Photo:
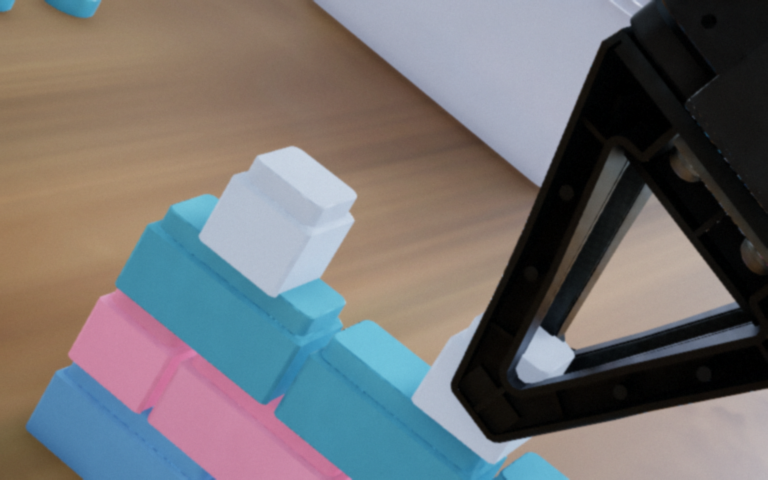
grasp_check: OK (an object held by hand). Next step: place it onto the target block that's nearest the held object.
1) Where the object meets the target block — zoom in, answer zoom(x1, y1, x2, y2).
zoom(300, 40, 740, 480)
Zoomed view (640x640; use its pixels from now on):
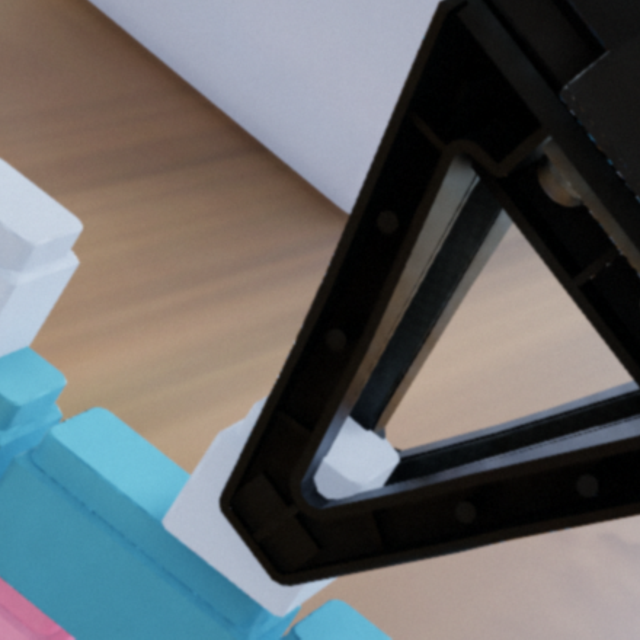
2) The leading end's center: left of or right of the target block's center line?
right
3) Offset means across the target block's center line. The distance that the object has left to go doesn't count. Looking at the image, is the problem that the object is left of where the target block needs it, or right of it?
It's right of it.
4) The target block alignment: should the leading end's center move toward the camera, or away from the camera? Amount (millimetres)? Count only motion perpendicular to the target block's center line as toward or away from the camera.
away, 5 mm
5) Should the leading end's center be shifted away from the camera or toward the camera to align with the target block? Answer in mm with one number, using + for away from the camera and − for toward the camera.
5
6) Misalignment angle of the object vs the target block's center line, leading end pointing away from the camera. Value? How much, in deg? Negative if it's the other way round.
1
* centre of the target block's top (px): (179, 500)
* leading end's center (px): (248, 552)
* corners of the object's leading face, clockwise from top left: (157, 524), (220, 487), (336, 579), (278, 620)
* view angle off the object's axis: 64°
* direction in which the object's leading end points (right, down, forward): [-0.48, 0.78, 0.40]
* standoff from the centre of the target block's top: 2 mm
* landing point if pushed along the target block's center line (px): (242, 562)
